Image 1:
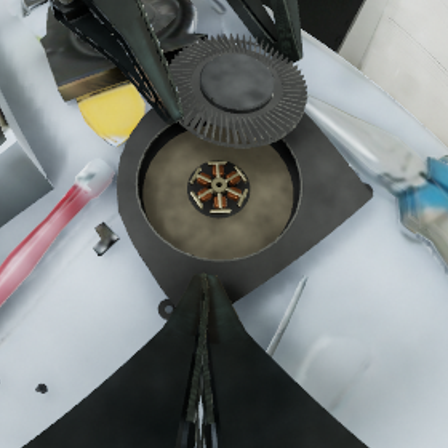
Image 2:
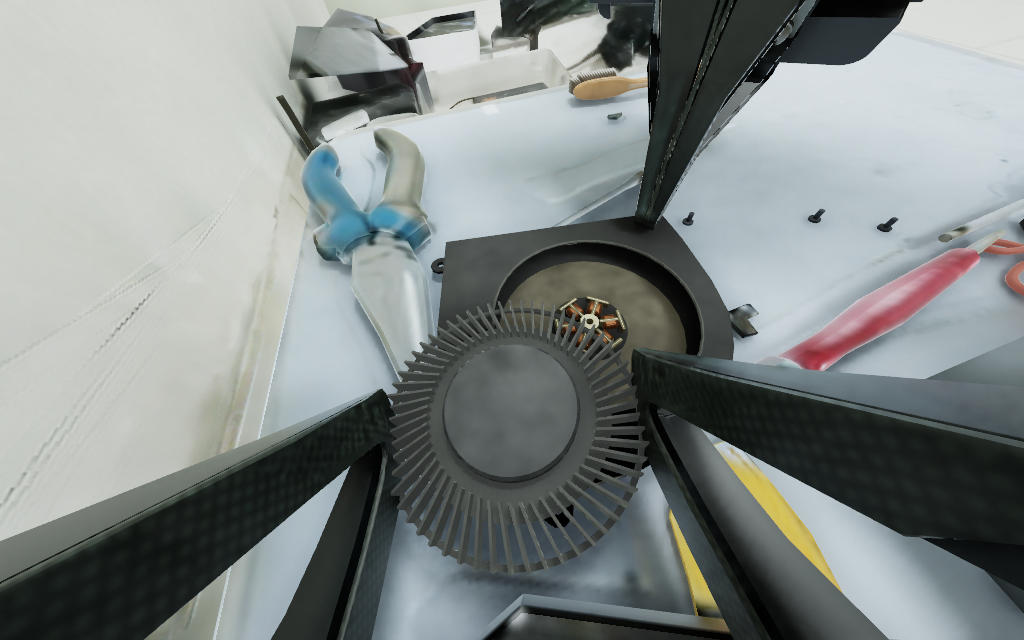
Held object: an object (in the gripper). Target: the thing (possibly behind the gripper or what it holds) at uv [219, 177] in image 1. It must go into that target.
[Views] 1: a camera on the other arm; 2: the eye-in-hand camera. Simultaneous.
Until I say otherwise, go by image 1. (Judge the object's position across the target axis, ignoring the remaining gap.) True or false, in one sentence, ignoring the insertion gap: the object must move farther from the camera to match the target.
False, it must not move farther from the camera.
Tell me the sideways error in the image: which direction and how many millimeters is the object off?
Right, 2.6 mm
